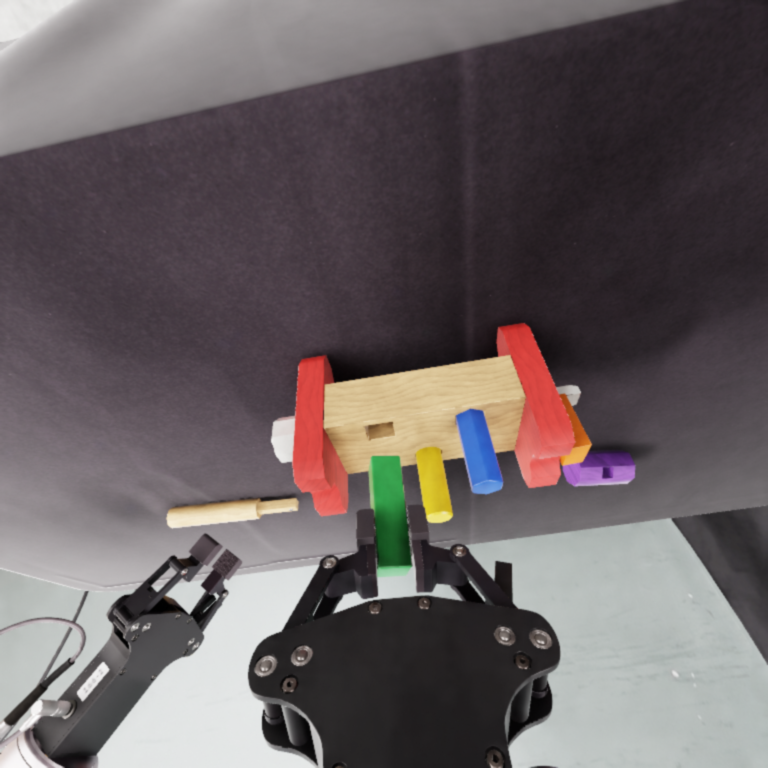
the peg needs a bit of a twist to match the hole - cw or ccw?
ccw
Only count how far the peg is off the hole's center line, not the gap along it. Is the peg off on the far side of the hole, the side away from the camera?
No
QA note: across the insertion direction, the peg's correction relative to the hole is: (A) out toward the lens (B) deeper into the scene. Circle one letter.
B
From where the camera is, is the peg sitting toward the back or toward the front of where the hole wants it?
front
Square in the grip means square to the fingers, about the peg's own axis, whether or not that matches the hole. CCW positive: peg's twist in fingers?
-9°
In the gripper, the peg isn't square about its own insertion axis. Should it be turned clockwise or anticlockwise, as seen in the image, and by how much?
anticlockwise, 9°
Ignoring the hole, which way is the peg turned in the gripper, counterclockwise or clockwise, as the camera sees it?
It's turned clockwise in the gripper.
